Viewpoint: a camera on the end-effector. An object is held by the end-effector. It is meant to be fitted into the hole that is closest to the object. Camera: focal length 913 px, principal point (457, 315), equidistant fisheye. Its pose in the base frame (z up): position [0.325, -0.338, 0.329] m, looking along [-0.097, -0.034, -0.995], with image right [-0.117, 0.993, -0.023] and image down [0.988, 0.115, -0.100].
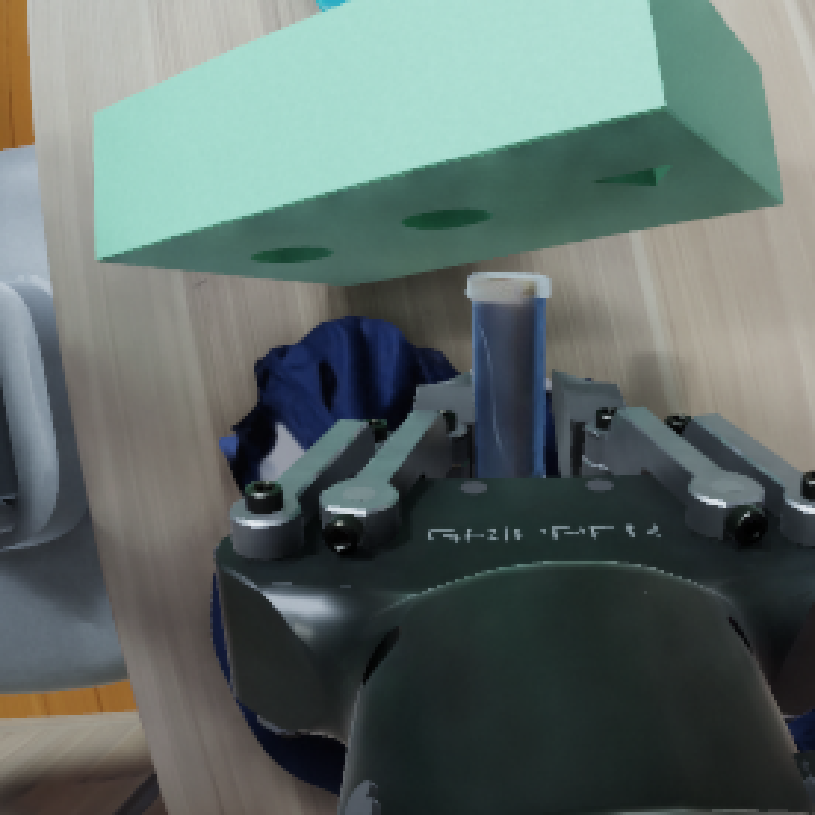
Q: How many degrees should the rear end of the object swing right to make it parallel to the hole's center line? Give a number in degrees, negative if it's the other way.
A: 7
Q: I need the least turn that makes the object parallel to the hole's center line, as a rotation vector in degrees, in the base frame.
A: [3, -12, 7]
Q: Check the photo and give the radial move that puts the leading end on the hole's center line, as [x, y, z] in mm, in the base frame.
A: [2.9, -13.3, -5.1]
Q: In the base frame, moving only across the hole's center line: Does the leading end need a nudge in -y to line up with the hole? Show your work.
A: Move right ≈ -13.7 mm, along [-0.22, 0.98, 0.02]
Move away from the camera ≈ 4.9 mm, along [0.00, 0.02, -1.00]
y: -13.7 × 0.98 + 4.9 × 0.02 = -13.3 mm
Answer: yes
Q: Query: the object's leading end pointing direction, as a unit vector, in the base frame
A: [-0.97, -0.10, 0.21]
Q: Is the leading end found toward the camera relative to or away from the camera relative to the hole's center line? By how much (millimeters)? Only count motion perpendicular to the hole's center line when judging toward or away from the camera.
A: Unclear from this view: probably between 13.0 mm toward and 2.0 mm away. A closer look or another angle would help.
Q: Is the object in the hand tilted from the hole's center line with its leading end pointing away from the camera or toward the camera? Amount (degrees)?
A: toward, 12 degrees
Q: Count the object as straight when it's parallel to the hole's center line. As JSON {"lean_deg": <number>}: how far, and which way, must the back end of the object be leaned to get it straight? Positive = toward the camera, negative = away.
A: {"lean_deg": 12}
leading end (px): (508, 274)
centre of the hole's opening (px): (446, 219)
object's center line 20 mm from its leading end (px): (506, 355)
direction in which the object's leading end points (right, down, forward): [0.01, -0.99, -0.11]
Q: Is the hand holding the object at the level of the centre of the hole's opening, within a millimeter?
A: no
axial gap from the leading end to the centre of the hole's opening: 16.3 mm
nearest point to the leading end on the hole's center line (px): (453, 283)
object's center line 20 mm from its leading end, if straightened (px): (516, 356)
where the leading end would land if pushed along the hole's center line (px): (500, 209)
